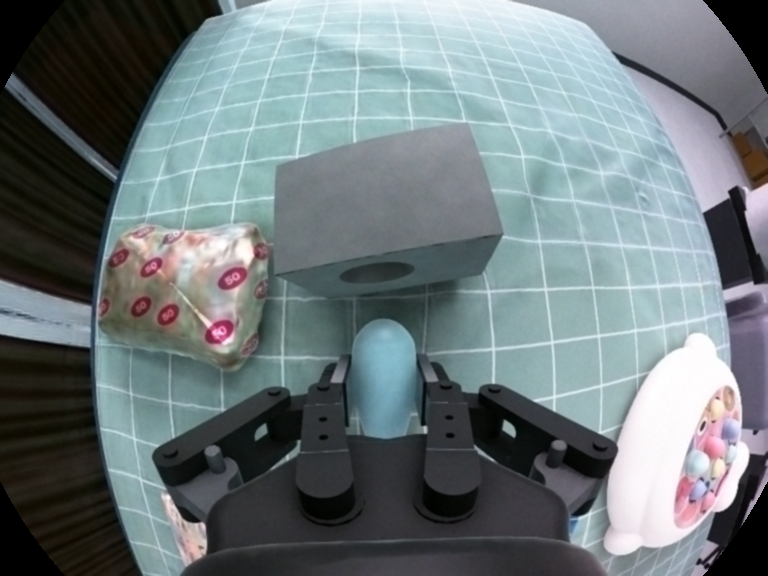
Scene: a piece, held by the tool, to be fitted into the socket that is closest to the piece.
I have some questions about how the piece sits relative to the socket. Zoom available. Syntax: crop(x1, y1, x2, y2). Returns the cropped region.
crop(300, 220, 550, 470)
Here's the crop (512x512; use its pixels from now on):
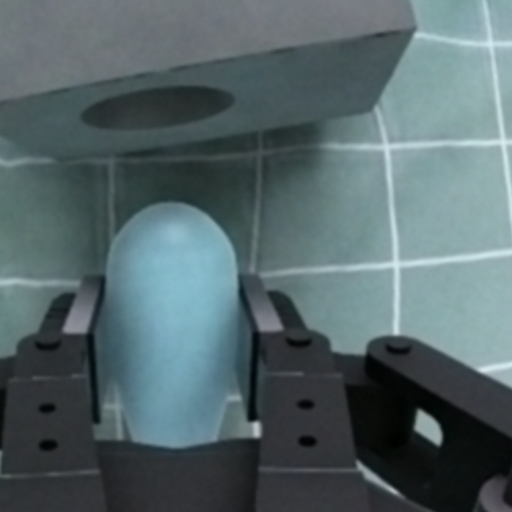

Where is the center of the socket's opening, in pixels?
[158, 110]

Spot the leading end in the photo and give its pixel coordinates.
[170, 202]

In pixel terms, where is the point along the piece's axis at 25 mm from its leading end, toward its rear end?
[172, 306]

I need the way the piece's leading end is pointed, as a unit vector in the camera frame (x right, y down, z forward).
[-0.02, -0.99, 0.17]

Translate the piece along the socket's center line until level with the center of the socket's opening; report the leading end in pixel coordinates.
[159, 116]

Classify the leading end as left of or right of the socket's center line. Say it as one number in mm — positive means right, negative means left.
+0.1

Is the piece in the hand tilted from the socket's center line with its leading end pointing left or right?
right

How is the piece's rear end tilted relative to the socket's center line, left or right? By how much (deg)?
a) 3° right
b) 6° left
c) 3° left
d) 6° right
b

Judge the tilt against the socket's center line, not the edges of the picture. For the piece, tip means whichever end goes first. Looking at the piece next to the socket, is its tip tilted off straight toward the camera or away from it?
Its tip is tilted off toward the camera.

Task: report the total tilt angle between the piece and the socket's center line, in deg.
7

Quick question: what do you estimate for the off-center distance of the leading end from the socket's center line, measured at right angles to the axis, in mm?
5.2
